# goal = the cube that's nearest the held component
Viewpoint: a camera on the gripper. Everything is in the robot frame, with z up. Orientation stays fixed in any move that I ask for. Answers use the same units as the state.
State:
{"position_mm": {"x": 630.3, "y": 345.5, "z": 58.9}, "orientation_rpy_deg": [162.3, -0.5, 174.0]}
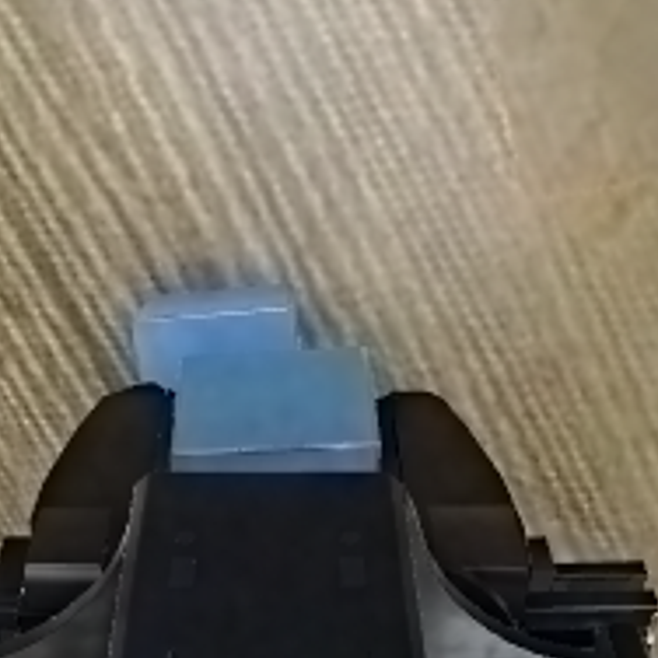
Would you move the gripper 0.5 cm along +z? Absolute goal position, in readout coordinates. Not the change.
{"x": 630.3, "y": 345.5, "z": 63.9}
